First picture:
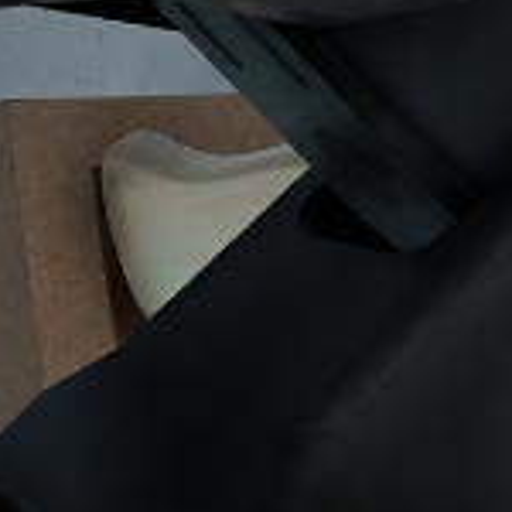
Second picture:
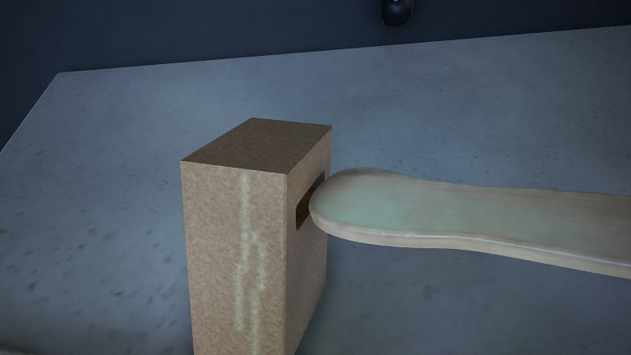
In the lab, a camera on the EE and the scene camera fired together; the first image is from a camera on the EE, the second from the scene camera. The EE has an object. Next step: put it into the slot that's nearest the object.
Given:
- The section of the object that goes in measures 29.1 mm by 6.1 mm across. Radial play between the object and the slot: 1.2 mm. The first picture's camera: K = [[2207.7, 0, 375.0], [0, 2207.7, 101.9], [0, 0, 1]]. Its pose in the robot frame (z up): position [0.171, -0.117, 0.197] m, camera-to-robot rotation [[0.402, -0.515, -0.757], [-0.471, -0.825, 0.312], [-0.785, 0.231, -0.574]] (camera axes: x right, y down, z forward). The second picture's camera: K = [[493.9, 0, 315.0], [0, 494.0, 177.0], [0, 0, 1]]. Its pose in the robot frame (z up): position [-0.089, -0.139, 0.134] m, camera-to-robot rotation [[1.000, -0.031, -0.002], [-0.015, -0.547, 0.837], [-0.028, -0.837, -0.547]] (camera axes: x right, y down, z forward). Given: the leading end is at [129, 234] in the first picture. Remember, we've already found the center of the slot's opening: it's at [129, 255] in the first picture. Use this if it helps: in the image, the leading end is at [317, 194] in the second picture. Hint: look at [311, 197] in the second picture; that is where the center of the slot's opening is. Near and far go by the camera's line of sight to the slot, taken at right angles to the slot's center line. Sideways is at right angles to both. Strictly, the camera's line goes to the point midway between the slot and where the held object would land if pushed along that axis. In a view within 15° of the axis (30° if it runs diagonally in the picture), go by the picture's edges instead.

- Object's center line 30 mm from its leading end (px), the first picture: [203, 240]
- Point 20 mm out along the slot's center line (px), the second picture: [379, 207]
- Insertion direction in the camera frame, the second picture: [-0.96, -0.12, 0.24]
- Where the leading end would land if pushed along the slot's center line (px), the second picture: [314, 194]
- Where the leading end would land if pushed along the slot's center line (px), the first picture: [126, 235]
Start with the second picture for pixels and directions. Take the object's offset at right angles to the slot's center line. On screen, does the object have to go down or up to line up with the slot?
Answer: Down
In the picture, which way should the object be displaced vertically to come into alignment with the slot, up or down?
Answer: Down
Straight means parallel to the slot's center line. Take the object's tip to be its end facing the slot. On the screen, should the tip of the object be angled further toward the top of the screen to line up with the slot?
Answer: Yes
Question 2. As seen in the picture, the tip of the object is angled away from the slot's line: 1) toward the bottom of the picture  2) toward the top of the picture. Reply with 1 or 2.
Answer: 1
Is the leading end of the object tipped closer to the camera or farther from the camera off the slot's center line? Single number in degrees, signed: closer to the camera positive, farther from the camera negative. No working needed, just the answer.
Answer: -16
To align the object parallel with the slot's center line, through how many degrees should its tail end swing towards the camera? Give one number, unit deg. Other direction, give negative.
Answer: -16
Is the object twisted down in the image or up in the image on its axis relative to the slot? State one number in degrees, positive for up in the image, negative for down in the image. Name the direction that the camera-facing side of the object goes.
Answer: -15
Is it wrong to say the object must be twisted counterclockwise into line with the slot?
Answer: Yes
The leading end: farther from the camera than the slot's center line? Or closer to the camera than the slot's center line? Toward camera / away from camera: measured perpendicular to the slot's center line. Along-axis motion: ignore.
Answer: Farther
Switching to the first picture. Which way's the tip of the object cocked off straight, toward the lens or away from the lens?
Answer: Away
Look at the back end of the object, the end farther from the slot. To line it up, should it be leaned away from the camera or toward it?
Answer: Away
